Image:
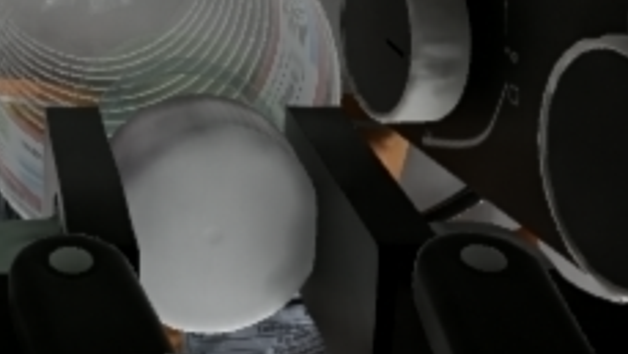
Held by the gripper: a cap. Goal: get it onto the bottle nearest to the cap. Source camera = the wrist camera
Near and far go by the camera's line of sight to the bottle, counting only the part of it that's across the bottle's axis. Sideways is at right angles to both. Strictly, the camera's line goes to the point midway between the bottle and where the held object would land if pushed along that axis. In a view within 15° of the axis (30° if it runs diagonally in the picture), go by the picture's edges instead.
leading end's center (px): (195, 194)
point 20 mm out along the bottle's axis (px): (205, 216)
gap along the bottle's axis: 13.1 mm
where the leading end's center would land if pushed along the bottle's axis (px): (181, 158)
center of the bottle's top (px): (181, 158)
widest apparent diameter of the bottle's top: 203 px
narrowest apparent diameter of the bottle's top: 190 px
